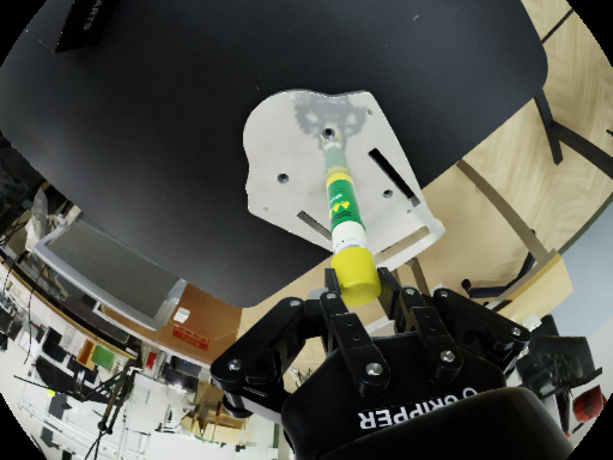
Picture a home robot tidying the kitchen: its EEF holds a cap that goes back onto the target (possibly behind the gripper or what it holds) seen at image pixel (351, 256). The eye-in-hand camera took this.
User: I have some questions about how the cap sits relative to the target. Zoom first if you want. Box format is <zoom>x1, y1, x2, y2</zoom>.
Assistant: <zoom>300, 200, 420, 320</zoom>
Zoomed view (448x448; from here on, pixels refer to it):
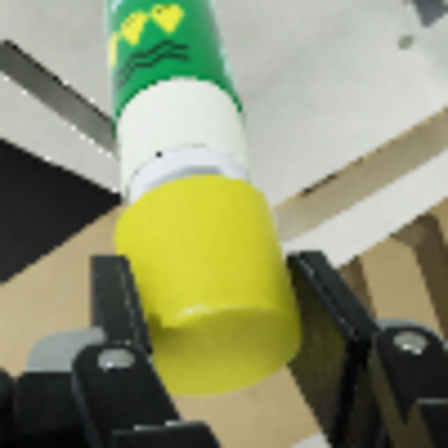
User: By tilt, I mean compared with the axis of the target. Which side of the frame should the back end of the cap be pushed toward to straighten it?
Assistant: Left
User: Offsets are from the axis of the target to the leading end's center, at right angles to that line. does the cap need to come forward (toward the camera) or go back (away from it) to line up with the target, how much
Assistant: back, 2 mm
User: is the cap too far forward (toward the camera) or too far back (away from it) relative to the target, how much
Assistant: too far forward, 2 mm
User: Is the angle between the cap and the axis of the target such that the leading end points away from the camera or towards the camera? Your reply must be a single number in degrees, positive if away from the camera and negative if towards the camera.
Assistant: -4
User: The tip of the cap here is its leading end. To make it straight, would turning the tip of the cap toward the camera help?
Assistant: No
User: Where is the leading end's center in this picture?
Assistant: (193, 228)
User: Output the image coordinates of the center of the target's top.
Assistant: (192, 210)
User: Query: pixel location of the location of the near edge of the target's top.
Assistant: (185, 167)
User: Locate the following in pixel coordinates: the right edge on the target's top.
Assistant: (252, 200)
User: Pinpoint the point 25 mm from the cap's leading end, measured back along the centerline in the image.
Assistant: (215, 337)
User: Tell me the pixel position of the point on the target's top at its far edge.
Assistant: (197, 249)
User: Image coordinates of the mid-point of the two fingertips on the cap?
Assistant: (203, 296)
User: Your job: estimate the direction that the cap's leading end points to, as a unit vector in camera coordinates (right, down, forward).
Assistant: [-0.04, -0.68, 0.73]
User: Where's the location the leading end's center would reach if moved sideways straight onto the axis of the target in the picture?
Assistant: (195, 236)
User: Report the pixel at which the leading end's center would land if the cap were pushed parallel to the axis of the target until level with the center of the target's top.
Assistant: (189, 202)
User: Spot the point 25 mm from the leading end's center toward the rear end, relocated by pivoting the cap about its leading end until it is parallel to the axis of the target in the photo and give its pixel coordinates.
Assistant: (207, 333)
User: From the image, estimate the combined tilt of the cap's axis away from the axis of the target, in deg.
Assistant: 5 degrees
